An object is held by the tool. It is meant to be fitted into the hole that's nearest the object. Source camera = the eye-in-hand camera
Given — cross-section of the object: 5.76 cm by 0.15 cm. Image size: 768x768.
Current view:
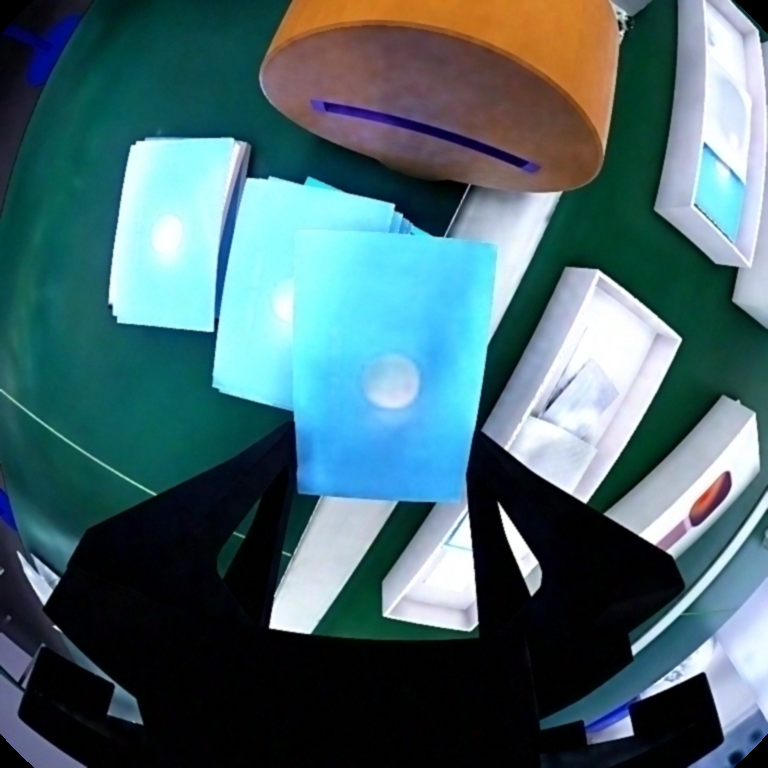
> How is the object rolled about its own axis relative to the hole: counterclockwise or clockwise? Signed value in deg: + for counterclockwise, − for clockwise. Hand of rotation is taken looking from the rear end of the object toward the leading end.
1.1
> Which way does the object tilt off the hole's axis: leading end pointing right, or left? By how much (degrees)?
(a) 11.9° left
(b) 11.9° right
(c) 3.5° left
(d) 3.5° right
a
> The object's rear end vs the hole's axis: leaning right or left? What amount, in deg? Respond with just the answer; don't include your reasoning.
Right, 11.9°
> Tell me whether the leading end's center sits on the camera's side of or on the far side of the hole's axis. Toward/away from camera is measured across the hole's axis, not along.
Camera's side
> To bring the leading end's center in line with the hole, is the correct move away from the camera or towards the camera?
Away
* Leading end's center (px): (397, 233)
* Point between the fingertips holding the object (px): (383, 441)
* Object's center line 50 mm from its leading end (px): (386, 402)
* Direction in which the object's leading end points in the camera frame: [0.06, -0.95, -0.31]
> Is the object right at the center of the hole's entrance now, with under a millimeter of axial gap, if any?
No
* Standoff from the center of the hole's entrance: 34.8 mm
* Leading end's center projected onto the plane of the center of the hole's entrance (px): (430, 124)
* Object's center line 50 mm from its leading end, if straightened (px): (352, 396)
